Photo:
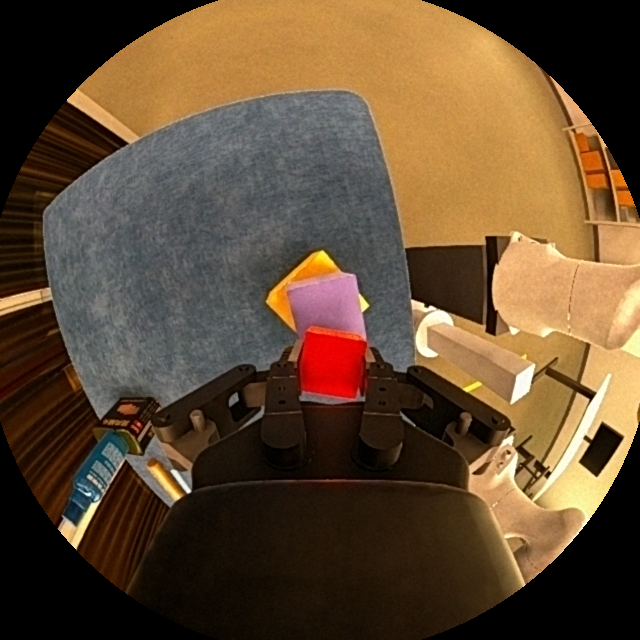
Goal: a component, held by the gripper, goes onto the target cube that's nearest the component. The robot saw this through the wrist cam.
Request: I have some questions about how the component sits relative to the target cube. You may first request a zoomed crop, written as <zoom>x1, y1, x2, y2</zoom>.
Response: <zoom>200, 230, 430, 460</zoom>
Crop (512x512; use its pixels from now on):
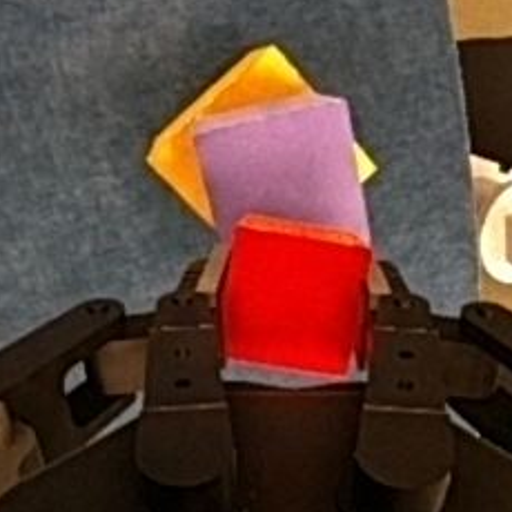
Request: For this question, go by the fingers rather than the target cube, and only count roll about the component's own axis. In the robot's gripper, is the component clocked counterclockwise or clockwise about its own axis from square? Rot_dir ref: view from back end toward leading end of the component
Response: clockwise
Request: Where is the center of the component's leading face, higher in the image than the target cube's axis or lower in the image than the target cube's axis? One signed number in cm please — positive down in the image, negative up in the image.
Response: 2.53
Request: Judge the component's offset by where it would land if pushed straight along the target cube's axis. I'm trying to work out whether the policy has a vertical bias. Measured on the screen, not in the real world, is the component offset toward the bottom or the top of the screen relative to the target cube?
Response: Bottom
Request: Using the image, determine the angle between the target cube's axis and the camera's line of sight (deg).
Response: 17
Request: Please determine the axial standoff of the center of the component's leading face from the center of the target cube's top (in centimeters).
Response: 0.99
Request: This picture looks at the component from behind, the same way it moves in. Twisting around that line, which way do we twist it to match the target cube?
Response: Counterclockwise.
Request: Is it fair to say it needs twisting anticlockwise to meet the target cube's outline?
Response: Yes
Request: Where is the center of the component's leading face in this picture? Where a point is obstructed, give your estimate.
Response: (292, 277)
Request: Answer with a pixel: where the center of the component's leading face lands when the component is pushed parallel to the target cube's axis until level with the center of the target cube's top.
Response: (286, 266)
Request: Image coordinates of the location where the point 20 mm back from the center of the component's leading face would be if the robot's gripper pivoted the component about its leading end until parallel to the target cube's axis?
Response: (306, 304)
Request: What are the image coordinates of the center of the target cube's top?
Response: (287, 192)
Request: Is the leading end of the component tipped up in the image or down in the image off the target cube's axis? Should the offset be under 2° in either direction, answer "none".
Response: down
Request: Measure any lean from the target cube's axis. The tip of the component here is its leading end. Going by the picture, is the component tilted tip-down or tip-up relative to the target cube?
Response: tip-down
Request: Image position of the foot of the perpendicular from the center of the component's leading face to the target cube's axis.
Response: (293, 199)
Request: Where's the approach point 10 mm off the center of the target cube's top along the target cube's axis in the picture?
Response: (293, 200)
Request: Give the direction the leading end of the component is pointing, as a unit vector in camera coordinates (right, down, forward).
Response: [0.05, -0.05, 1.00]
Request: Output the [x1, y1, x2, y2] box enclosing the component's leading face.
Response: [230, 214, 356, 337]
